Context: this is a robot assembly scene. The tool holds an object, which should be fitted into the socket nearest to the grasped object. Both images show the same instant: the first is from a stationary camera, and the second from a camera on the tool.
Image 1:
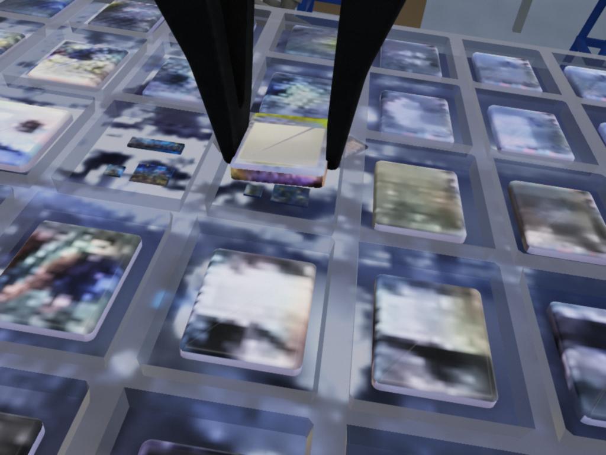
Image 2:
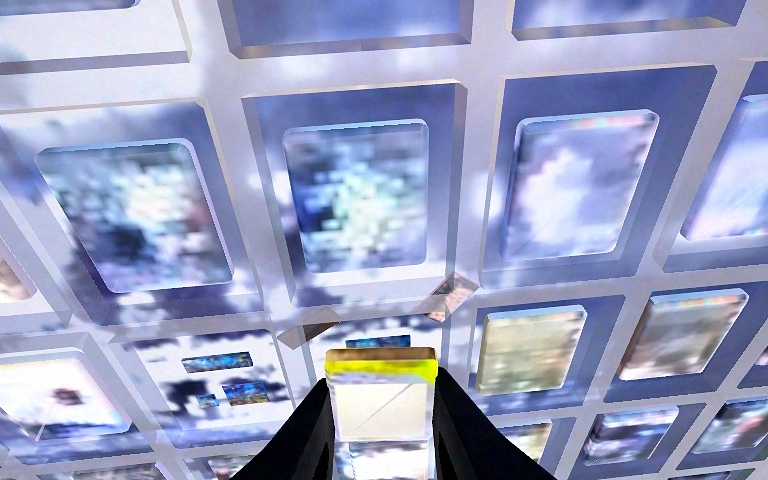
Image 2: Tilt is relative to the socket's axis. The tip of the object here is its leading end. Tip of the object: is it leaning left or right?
Right.
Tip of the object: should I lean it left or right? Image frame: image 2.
Left.
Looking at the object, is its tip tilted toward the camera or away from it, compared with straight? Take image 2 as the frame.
away
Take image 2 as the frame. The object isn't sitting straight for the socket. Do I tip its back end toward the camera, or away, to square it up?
Away
